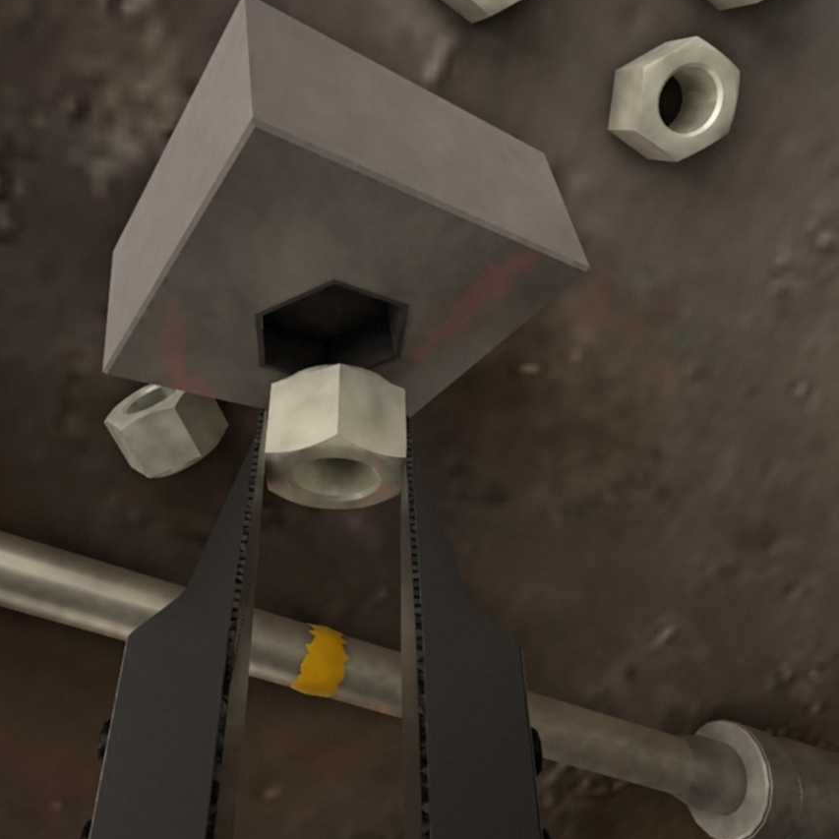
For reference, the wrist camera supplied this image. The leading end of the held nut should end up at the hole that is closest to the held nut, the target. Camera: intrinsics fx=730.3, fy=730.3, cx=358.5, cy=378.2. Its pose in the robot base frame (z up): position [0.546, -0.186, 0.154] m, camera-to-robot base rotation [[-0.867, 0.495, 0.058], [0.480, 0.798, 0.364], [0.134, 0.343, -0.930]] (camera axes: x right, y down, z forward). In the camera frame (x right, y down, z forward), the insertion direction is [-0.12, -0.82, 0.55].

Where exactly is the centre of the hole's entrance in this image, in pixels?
(331, 337)
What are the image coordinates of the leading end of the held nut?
(337, 399)
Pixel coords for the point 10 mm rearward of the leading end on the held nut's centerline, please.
(335, 456)
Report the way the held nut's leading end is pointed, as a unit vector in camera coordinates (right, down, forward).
[0.01, -0.82, 0.58]
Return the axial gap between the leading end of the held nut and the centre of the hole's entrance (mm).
5.5 mm
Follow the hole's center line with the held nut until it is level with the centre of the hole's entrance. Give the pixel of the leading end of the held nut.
(333, 370)
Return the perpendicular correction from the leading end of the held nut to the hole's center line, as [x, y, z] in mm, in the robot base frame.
[-2.8, -6.5, 5.0]
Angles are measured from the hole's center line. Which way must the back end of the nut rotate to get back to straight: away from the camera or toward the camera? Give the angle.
Away from the camera, 2°
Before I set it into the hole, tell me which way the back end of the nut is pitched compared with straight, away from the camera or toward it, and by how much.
Toward the camera by 2°
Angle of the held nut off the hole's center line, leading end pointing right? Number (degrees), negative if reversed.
8
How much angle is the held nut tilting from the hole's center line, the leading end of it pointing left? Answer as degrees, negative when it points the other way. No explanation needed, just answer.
-8
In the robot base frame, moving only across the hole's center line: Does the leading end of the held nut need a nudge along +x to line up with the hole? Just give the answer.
no
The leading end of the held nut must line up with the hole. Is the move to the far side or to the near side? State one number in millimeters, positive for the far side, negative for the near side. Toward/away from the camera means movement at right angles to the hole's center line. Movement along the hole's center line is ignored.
-8.7
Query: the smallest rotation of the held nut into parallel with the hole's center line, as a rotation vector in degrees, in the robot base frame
[-4, -5, 4]
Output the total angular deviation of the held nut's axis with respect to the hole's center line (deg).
8 degrees
